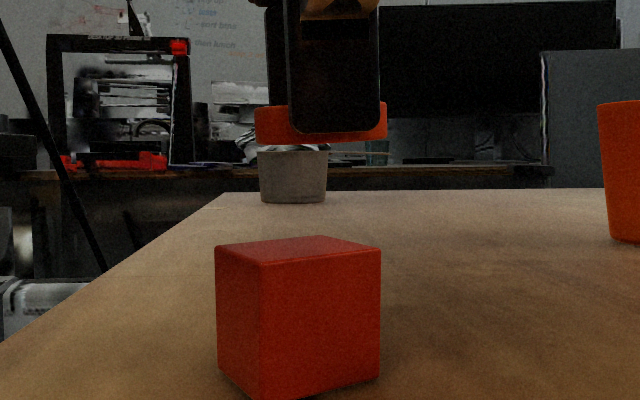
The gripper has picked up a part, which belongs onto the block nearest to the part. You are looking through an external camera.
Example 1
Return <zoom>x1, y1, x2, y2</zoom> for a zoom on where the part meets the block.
<zoom>160, 40, 470, 350</zoom>
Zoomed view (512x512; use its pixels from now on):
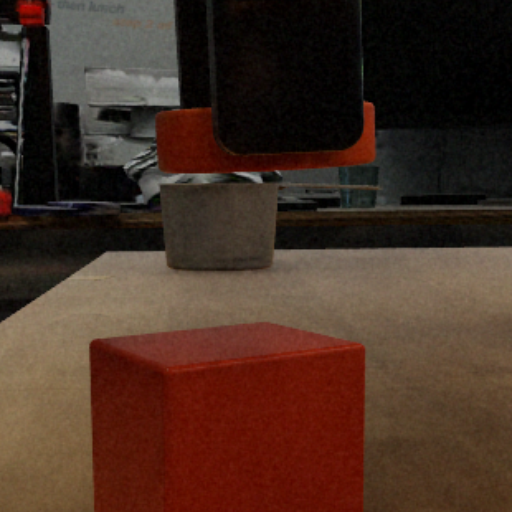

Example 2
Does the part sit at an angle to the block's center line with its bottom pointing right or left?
Right

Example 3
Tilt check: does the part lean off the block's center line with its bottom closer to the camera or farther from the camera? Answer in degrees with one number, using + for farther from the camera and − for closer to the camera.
3

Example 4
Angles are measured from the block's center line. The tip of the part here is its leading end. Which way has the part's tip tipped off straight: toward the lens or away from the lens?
Away from the lens, by 3°.

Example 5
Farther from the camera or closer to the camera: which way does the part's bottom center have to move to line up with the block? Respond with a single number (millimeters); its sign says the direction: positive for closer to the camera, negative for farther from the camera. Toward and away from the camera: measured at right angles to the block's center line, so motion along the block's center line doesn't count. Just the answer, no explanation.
21.5

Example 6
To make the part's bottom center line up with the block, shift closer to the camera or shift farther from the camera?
Closer
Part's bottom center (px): (267, 166)
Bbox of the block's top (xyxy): [86, 320, 368, 365]
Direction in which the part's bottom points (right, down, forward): [0.05, 0.99, 0.14]
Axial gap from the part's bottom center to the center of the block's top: 26.3 mm
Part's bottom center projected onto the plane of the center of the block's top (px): (268, 319)
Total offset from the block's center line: 22.6 mm
